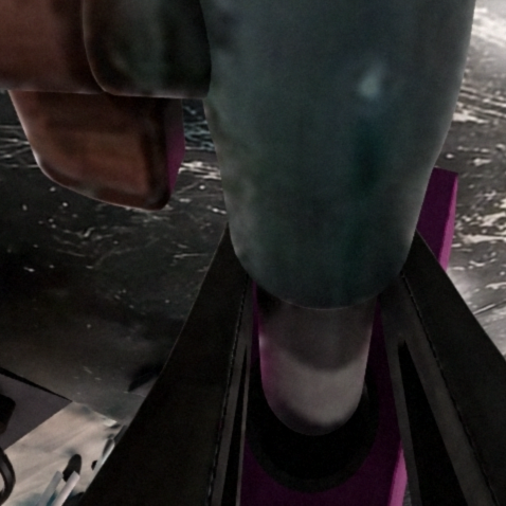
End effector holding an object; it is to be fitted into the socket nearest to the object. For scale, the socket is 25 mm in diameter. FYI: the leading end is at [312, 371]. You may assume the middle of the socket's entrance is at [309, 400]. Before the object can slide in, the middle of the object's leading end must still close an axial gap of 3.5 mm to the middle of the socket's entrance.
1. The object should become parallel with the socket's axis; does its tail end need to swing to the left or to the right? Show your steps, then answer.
Leading end at [312, 371]
50 mm back along its center line: [317, 225]
If it were straight, that would be at [286, 216]
The difference has a component of 28.8 px to the right
At about 5.98 px/mm, that's 28.8 / 5.98 = 4.8 mm
Its tail end leans asin(4.8 / 50) = 6° that way, so its leading end points to the left
=> Left

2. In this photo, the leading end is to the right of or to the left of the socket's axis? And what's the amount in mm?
Right, 1.5 mm

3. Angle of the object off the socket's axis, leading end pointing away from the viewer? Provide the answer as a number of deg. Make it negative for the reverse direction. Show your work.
If it were straight, the object would be seen about 25° from end-on
It's seen about 23° from end-on
Its tail end leans 25 - 23 = 2° toward the viewer, so its leading end points away from the viewer
=> 2

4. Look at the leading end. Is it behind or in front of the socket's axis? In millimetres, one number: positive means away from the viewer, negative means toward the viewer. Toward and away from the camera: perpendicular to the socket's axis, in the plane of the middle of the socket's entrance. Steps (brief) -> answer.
Leading end at [312, 371], socket at [309, 400]
Gap along the axis ≈ 3.5 mm
Pushed straight in, it lands at [313, 380]
Its miss has a component of 18.6 px away from the viewer
Scale that way ≈ 5.42 px/mm
Offset = 18.6 / 5.42 = 3.4 mm
=> 3.4
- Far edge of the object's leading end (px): [302, 318]
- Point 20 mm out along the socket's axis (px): [300, 348]
